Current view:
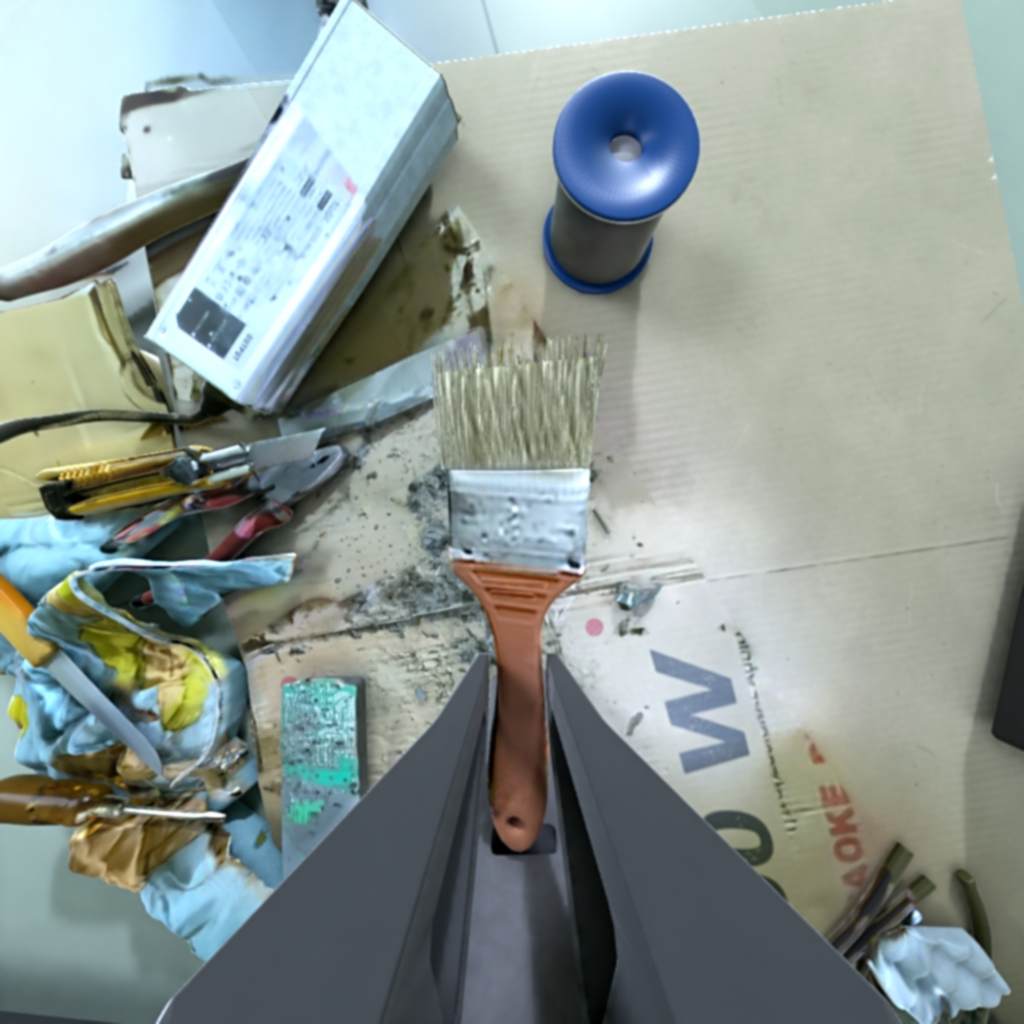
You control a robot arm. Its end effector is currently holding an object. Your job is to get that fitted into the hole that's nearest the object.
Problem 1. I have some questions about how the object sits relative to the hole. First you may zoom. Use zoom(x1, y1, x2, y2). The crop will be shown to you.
zoom(350, 630, 700, 980)
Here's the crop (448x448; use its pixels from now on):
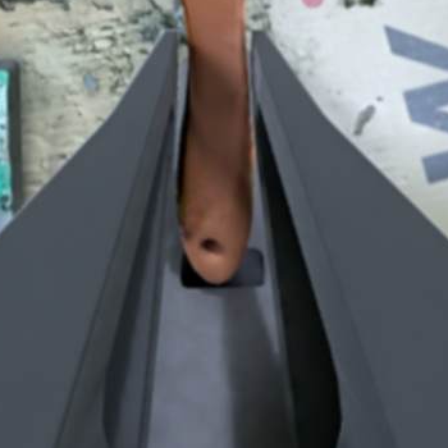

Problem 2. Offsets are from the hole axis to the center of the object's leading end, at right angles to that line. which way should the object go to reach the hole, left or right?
right

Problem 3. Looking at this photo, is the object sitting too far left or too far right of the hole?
It's sitting too far left.

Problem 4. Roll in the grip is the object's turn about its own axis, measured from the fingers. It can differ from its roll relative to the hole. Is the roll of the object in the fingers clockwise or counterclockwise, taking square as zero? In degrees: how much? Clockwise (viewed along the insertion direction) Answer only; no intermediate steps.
12° clockwise

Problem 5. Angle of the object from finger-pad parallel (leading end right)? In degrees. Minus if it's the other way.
0

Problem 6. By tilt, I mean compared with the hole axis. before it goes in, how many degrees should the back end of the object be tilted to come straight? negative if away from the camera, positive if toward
-10°

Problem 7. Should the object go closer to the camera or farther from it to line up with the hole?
Farther

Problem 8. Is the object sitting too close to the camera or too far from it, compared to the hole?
Too close

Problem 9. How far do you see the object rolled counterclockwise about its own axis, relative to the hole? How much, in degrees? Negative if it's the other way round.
-13

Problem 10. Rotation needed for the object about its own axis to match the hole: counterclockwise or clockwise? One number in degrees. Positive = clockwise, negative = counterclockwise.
-13
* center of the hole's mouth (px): [222, 267]
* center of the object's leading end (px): [215, 270]
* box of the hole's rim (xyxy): [179, 247, 266, 288]
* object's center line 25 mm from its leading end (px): [214, 190]
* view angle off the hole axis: 45°
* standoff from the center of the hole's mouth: 4.5 mm
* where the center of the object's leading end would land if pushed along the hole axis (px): [215, 287]
